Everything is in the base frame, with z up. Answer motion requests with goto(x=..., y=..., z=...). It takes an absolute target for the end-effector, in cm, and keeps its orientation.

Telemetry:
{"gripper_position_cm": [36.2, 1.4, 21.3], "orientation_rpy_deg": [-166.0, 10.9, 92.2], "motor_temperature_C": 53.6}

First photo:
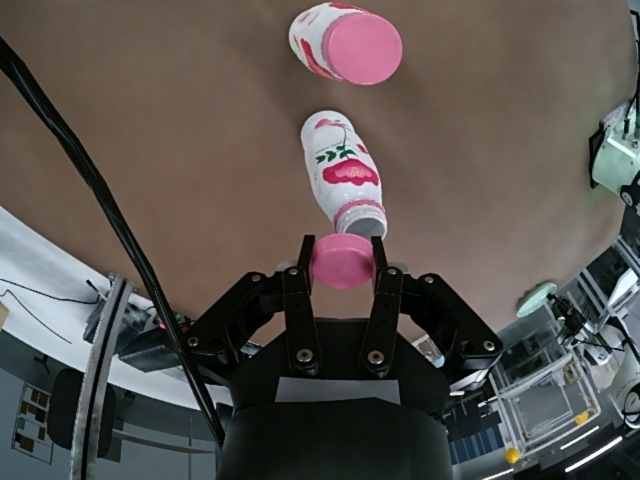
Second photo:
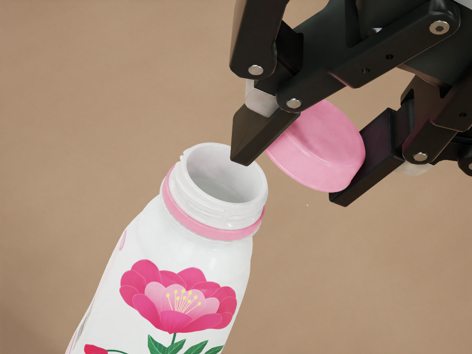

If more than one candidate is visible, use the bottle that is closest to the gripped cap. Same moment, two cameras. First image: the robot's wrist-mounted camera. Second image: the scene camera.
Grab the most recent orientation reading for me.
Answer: [-166.0, 10.9, 92.2]

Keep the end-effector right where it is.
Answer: goto(x=36.2, y=1.4, z=21.3)

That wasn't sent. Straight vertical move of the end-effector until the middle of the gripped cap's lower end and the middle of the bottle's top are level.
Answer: goto(x=36.2, y=1.4, z=18.7)
